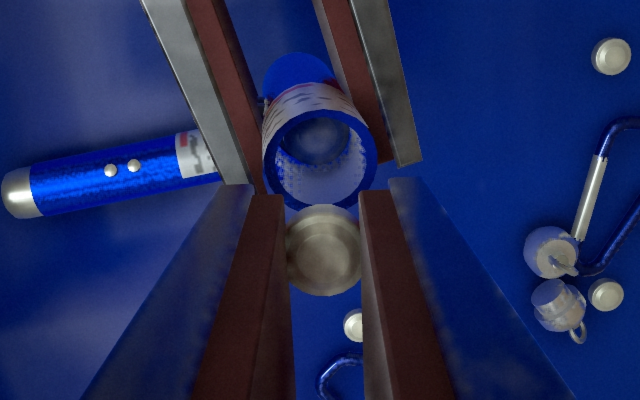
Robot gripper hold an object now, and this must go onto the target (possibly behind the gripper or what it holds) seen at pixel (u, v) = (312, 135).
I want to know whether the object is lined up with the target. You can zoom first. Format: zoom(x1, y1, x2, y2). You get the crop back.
zoom(180, 0, 510, 330)
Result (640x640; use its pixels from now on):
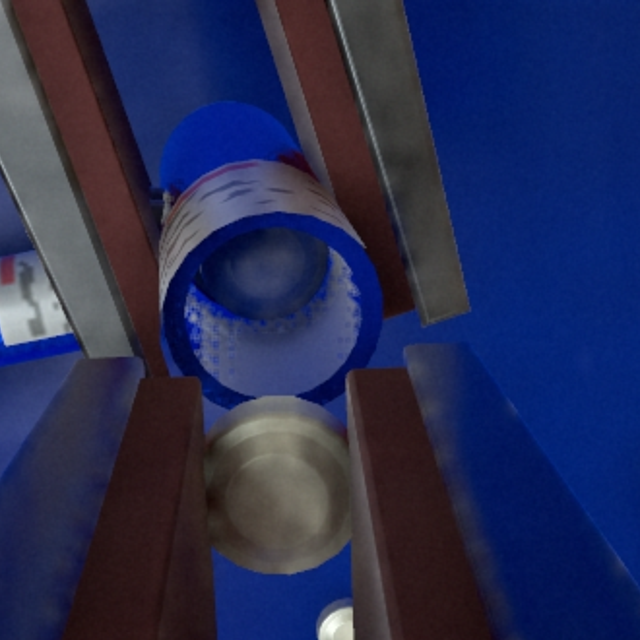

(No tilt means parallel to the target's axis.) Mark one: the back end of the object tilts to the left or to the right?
left

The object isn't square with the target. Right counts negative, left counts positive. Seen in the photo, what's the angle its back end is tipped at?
4°

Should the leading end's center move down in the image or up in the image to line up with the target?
Up

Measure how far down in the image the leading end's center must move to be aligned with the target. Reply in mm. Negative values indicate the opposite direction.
-6

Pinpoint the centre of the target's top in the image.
(257,262)

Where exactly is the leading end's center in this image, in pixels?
(278,474)

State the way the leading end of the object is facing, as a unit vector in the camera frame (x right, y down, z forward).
[0.01, -0.31, 0.95]

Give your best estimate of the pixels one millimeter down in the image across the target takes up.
14.5

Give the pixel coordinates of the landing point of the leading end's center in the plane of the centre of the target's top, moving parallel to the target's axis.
(257,346)
